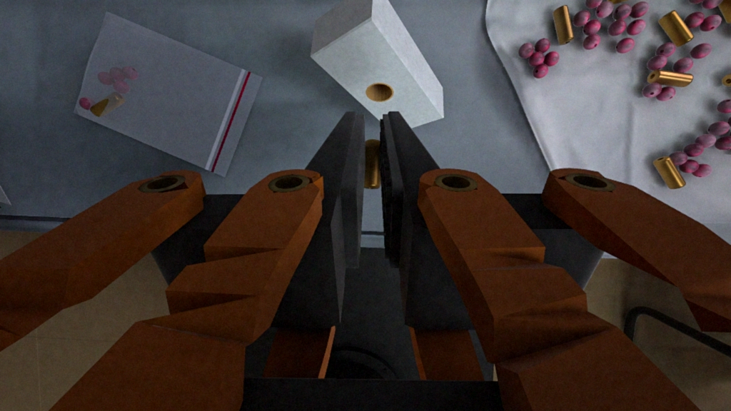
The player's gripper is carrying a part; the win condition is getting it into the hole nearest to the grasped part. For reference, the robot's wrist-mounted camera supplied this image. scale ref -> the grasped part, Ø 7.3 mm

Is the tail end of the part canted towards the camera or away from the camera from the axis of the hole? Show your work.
If it were straight, the part would be seen about 59° from end-on
It's seen about 73° from end-on
Its tail end leans 73 - 59 = 14° away from the camera, so its leading end points towards the camera
Answer: Away

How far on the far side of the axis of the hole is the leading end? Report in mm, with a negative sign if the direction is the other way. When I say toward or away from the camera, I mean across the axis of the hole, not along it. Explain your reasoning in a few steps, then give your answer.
Leading end at (373, 141), hole at (379, 92)
Gap along the axis ≈ 26.3 mm
Pushed straight in, it lands at (376, 88)
Its miss has a component of 4.6 px towards the camera
Scale that way ≈ 1.58 px/mm
Offset = 4.6 / 1.58 = 2.9 mm
Answer: -2.9

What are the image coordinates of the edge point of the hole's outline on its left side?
(367, 92)

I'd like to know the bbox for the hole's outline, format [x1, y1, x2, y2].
[367, 83, 392, 100]

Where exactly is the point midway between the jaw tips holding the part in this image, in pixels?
(372, 141)

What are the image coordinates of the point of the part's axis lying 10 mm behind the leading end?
(372, 165)

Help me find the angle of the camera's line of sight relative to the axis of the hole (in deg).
50

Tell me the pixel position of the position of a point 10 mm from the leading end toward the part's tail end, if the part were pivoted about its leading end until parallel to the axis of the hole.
(372, 163)

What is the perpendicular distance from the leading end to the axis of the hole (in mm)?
3.4
